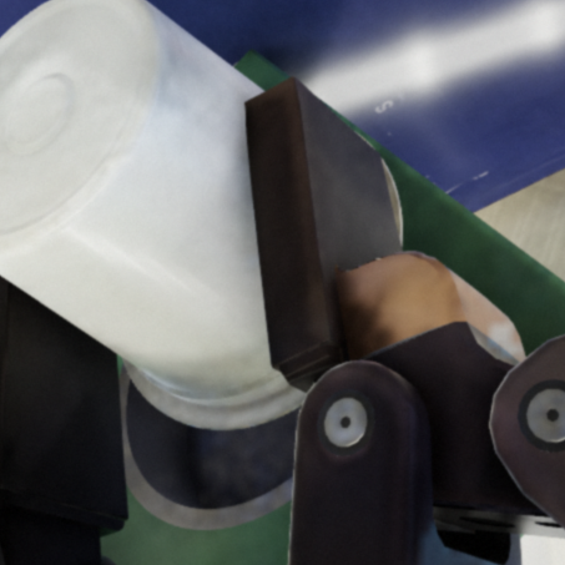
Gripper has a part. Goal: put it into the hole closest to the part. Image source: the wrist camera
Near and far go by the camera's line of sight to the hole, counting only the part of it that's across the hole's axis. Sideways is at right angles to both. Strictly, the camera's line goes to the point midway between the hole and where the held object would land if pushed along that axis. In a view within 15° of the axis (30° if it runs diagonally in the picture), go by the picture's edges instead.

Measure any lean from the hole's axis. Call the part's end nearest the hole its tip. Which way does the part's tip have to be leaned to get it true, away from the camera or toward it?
Toward
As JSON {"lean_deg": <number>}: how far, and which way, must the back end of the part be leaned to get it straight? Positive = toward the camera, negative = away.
{"lean_deg": -9}
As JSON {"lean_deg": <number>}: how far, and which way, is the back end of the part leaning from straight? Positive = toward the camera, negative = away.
{"lean_deg": 9}
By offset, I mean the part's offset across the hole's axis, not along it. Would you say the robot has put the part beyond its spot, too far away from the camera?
No
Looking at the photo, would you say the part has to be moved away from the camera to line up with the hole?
Yes
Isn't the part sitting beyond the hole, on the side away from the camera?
No
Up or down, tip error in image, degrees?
Up 2°
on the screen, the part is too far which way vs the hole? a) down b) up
b
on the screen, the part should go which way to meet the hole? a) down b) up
a
